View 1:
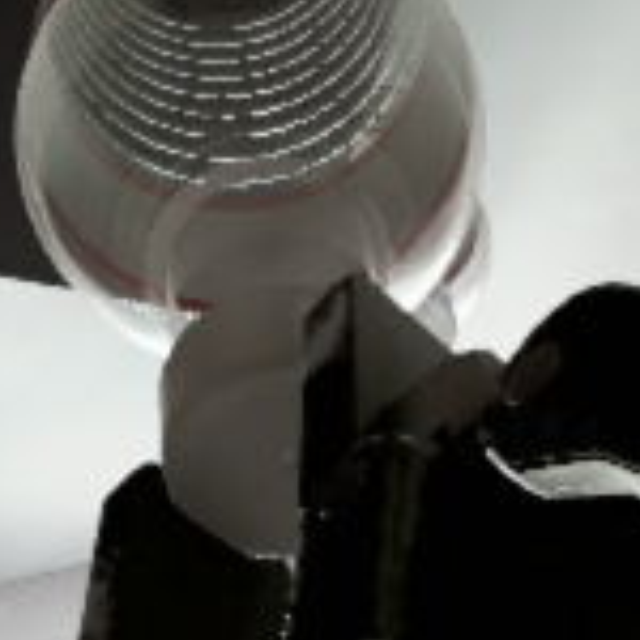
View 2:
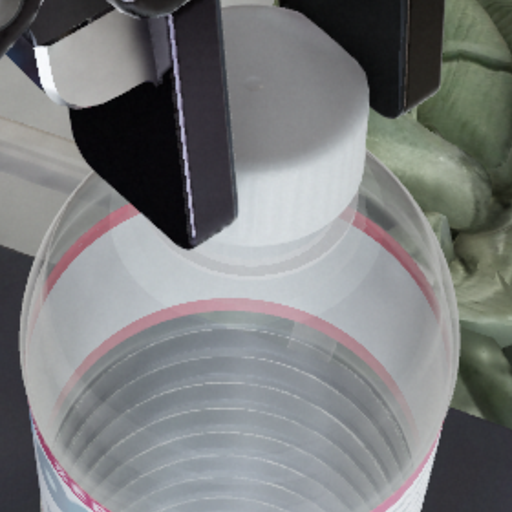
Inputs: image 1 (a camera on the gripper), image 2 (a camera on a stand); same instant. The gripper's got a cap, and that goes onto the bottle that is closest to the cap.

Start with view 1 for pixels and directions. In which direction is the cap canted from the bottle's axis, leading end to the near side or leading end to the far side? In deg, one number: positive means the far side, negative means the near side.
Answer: 0.5

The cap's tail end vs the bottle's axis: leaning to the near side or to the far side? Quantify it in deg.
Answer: near side, 0.5 degrees

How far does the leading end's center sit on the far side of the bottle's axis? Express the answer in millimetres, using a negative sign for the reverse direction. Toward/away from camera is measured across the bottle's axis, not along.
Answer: 7

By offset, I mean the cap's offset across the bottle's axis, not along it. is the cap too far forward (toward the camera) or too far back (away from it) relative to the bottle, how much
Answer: too far back, 7 mm

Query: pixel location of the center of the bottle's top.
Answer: [269, 271]

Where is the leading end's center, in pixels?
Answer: [283, 393]

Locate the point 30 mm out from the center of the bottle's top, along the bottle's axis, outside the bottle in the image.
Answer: [288, 419]

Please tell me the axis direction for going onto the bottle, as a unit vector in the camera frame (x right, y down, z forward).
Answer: [-0.05, -0.51, 0.86]

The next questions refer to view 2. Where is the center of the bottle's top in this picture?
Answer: [249, 182]

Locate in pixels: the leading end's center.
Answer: [250, 153]

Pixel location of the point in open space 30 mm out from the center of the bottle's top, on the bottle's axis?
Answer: [257, 25]

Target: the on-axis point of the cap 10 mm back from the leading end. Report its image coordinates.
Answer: [252, 99]

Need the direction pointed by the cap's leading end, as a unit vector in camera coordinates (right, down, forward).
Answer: [-0.04, 0.66, 0.75]

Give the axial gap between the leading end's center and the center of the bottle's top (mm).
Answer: 15 mm

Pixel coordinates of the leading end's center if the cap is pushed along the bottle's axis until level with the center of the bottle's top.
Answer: [247, 226]

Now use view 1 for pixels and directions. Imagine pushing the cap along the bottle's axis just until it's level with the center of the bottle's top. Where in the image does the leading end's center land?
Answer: [274, 323]
